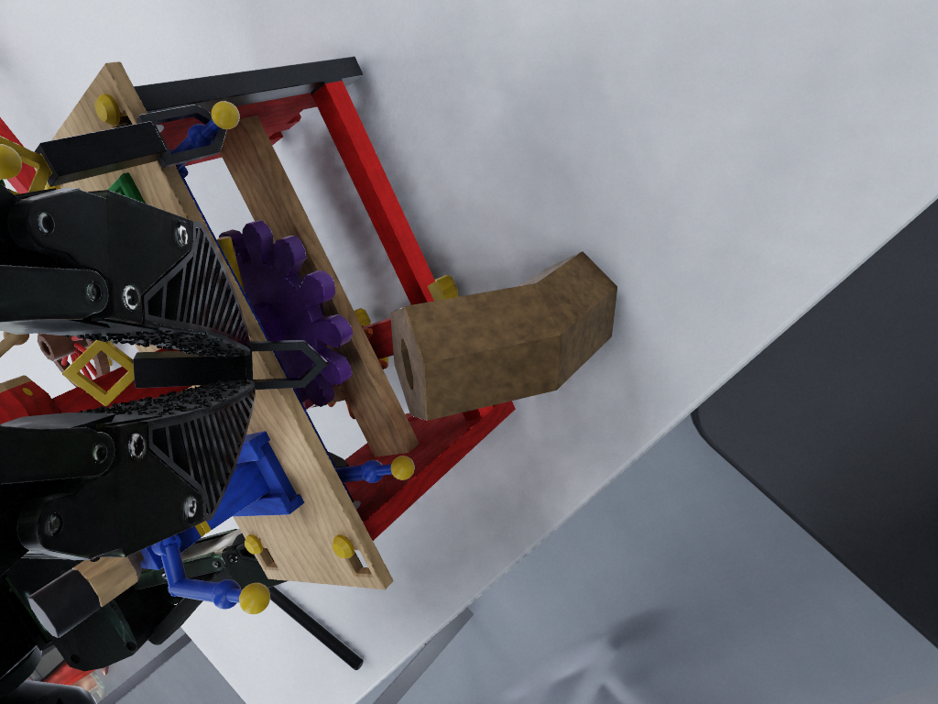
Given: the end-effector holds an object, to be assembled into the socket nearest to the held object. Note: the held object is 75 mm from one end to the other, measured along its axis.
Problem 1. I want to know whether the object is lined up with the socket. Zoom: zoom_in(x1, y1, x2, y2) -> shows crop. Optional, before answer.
zoom_in(110, 210, 460, 560)
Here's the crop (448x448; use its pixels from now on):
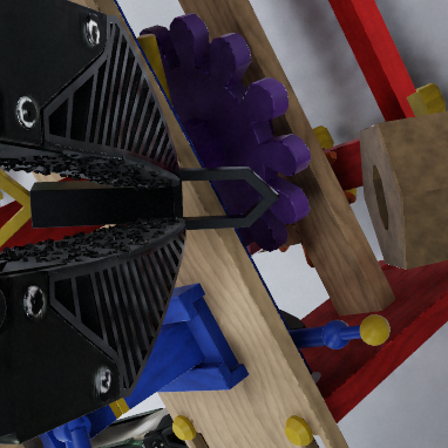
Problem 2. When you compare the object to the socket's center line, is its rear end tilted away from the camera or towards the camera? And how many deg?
towards, 2°
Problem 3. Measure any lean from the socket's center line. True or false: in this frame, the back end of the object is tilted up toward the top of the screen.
True
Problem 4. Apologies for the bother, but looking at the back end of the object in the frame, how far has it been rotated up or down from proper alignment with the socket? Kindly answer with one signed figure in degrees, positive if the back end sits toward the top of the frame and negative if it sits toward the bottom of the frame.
+9°
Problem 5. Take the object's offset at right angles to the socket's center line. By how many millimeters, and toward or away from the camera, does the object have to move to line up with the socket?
2.7 mm away from the camera.
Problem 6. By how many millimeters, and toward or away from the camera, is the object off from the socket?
2.7 mm toward the camera.
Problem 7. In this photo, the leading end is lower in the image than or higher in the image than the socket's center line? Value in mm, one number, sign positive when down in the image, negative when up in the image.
-5.7
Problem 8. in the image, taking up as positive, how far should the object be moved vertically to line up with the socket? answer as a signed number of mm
-5.7 mm
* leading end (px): [278, 195]
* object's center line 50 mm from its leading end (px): [62, 203]
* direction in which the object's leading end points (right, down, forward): [0.94, -0.03, 0.33]
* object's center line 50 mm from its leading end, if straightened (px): [67, 237]
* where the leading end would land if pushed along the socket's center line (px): [378, 176]
